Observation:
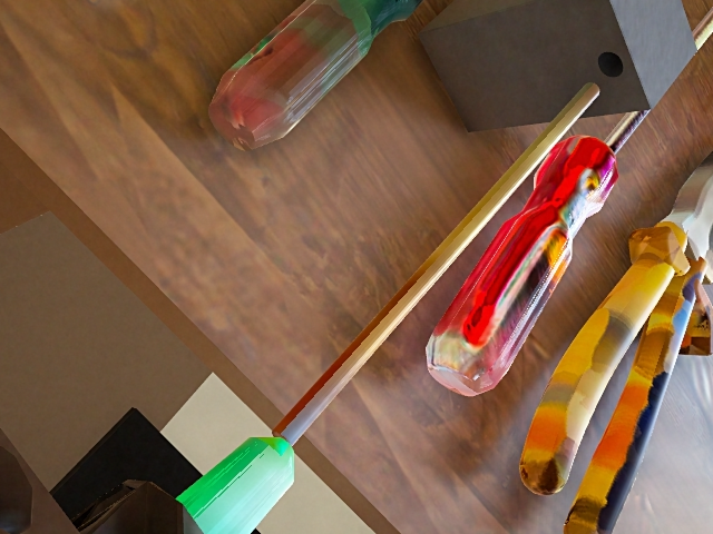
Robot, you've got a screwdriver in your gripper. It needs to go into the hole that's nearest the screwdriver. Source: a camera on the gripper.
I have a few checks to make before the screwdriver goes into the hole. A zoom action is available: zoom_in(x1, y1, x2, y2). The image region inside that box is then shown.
zoom_in(530, 30, 680, 180)
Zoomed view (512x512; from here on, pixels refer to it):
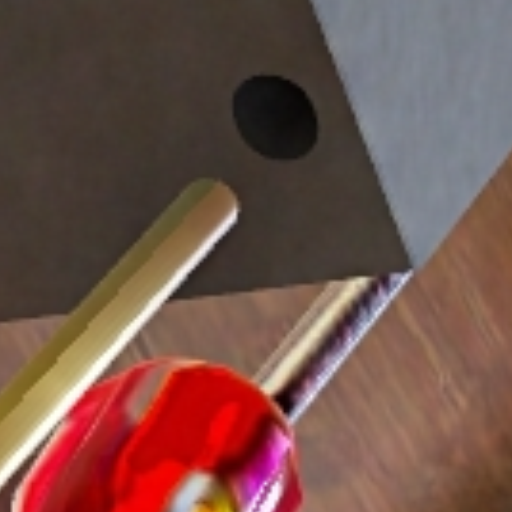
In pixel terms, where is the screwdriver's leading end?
(212,202)
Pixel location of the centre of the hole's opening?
(275,118)
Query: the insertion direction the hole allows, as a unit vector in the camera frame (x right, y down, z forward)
[0.61, -0.66, 0.45]
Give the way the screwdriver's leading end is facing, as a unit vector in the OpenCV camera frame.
[0.61, -0.57, 0.55]
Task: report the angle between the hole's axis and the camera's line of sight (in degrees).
40°
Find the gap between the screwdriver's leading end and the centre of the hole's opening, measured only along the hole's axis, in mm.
11.2 mm
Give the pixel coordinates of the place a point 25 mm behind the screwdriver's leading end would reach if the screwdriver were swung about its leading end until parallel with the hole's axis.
(53,390)
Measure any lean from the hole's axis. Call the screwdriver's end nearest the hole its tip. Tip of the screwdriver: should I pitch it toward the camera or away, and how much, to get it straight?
Toward, 7°
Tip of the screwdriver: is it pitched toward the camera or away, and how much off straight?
Away, 7°
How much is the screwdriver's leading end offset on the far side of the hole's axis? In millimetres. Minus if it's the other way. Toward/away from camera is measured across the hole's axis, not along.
0.4
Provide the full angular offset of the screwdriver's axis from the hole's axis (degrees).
8°
